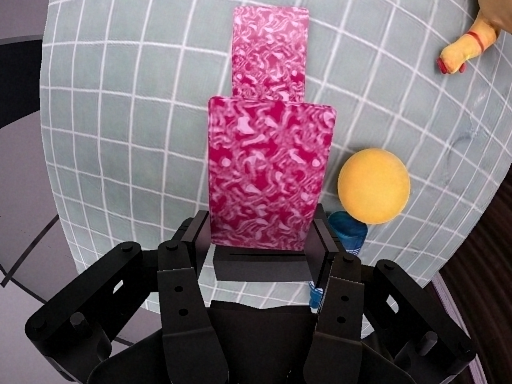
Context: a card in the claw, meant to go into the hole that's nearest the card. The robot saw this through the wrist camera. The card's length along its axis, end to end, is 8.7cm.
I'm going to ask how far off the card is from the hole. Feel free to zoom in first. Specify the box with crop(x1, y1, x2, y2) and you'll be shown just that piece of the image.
crop(100, 90, 380, 370)
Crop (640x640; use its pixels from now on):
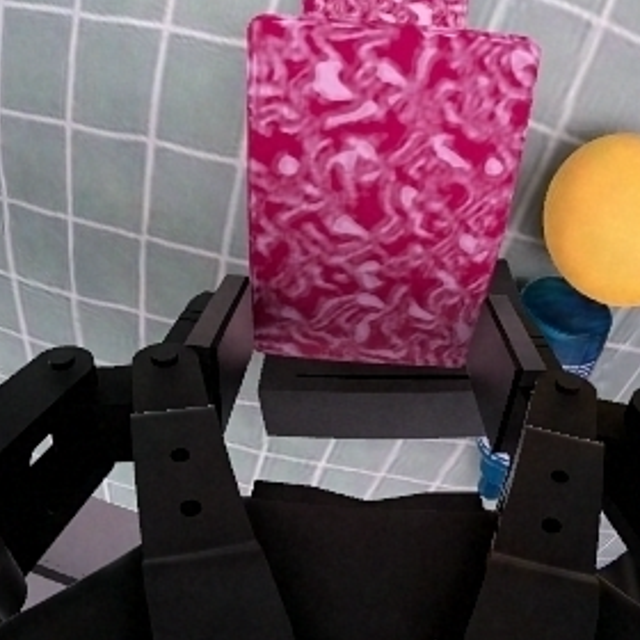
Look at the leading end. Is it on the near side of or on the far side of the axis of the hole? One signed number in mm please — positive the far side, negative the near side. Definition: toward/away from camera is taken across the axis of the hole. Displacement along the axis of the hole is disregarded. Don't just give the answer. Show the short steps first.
Leading end at [360, 362], hole at [386, 376]
Gap along the axis ≈ 25.5 mm
Pushed straight in, it lands at [360, 420]
Its miss has a component of 44.3 px to the near side
Scale that way ≈ 2.41 px/mm
Offset = 44.3 / 2.41 = 18.4 mm
Answer: -18.4
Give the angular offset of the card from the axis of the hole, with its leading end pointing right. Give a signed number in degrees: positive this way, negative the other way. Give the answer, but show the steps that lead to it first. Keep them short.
Leading end at [360, 362]
50 mm back along its center line: [379, 196]
If it were straight, that would be at [360, 195]
The difference has a component of 19.8 px right
At about 4.74 px/mm, that's 19.8 / 4.74 = 4.2 mm
Its rear end leans asin(4.2 / 50) = 5° that way, so its leading end points left
Answer: -5
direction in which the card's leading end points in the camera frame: [-0.08, 0.85, 0.53]
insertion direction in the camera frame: [0.00, 0.85, 0.53]
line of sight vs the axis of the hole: 42°
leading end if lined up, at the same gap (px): [388, 318]
